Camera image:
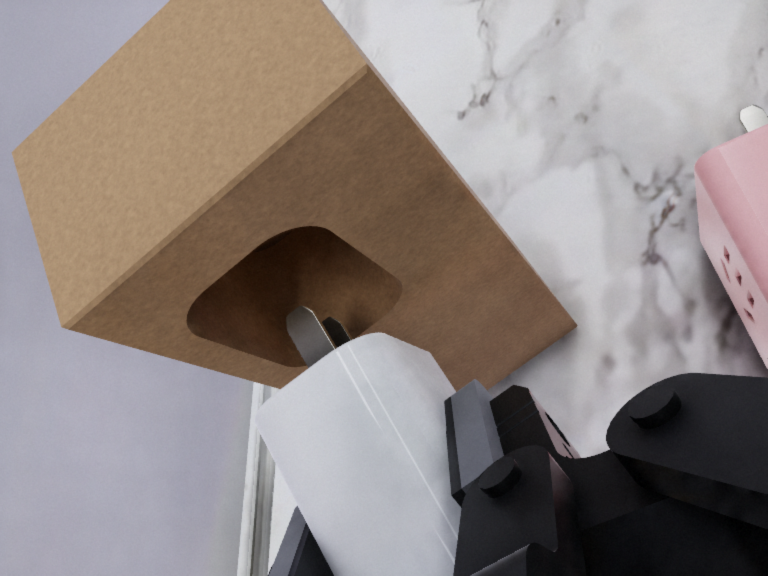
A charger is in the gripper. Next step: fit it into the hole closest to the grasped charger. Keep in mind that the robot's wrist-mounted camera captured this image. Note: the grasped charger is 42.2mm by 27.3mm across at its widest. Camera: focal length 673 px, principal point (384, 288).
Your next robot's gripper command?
Swing the charger's rear end 3° left and 7° toward the camera, pivoting on its leading end. Turn it 2° counterclockwise, as seen from its rear end. Shift the charger 2 mm toward the camera. Then slide it straight in.
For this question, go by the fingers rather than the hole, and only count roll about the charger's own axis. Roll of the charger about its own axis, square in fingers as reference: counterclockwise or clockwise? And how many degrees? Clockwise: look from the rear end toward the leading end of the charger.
0°
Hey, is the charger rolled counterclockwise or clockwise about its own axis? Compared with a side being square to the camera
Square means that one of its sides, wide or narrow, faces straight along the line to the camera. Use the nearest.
counterclockwise
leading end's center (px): (309, 316)
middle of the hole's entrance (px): (305, 306)
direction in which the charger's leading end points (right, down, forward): [-0.51, -0.78, 0.37]
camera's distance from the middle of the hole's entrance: 13.1 cm
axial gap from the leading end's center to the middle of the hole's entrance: 1 mm
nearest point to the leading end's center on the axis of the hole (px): (308, 311)
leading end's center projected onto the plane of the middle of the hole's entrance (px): (307, 311)
